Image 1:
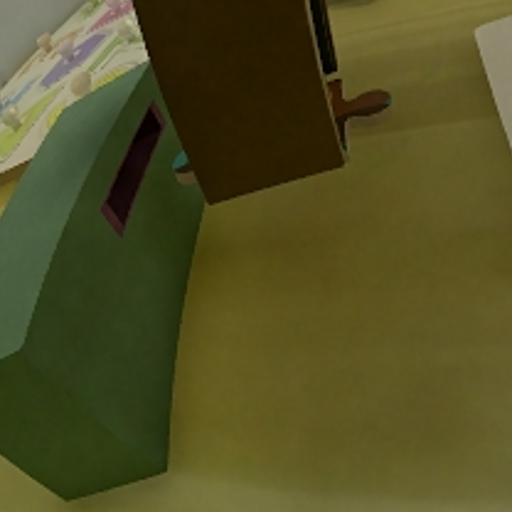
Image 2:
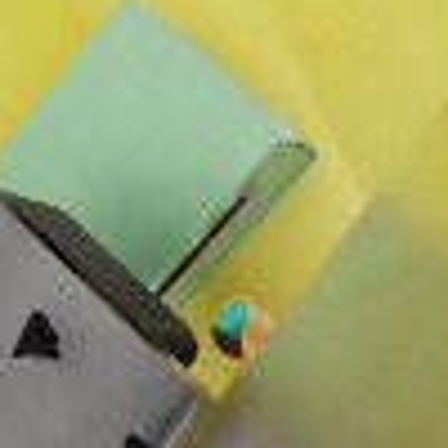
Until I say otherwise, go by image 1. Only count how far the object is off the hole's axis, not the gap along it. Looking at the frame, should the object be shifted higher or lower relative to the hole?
Higher
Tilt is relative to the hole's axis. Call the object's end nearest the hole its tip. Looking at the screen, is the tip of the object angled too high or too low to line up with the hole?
Too high
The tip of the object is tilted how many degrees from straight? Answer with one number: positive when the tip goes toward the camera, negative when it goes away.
+9°
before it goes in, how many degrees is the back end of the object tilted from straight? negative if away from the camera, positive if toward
-9°
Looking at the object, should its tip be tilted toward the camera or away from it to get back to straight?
away
